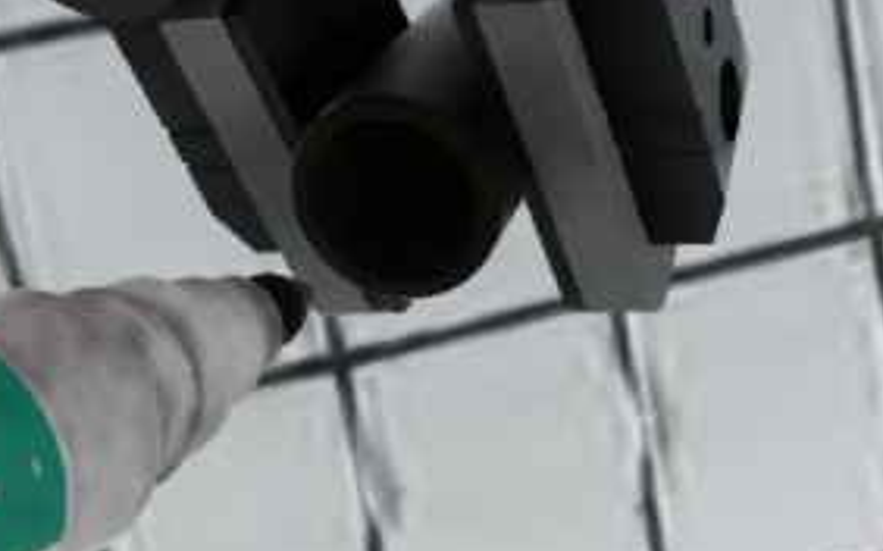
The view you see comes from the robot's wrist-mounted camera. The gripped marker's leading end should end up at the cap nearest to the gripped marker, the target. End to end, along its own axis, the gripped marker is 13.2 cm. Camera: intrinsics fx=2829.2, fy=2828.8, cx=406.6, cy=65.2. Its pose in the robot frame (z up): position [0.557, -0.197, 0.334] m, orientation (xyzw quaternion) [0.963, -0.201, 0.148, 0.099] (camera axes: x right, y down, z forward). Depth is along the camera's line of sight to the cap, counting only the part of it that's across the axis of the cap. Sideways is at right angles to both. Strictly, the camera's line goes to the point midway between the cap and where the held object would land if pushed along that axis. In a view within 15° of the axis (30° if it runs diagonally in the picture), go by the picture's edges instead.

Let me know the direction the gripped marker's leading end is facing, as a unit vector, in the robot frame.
[0.72, -0.21, -0.66]

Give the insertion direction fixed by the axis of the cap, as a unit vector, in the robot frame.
[0.64, 0.00, -0.77]

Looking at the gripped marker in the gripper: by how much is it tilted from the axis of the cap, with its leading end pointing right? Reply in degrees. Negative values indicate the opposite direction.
14

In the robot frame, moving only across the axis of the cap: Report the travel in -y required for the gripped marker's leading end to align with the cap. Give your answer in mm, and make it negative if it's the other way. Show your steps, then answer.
Move right ≈ 0.9 mm, along [0.43, -0.83, 0.36]
Move away from the camera ≈ 2.3 mm, along [-0.64, -0.56, -0.53]
y: 0.9 × -0.83 + 2.3 × -0.56 = -2.0 mm
=> 2.0

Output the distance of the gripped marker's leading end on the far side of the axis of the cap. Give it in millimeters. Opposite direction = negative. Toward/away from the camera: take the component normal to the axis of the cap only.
-2.3

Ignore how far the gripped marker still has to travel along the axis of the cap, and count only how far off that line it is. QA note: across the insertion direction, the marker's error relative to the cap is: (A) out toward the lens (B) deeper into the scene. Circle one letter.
A

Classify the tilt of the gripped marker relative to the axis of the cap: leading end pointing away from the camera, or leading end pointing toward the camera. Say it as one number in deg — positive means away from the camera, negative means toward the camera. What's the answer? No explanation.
1

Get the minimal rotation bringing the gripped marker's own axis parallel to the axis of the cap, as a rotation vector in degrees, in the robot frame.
[10, 7, 8]

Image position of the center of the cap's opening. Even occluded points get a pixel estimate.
(391, 202)

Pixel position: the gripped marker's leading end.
(305, 292)

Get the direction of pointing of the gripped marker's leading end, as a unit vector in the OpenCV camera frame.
[0.49, -0.19, 0.85]

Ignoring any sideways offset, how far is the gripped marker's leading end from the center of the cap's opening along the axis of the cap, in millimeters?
19.4 mm

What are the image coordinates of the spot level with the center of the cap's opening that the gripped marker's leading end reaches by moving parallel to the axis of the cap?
(399, 173)
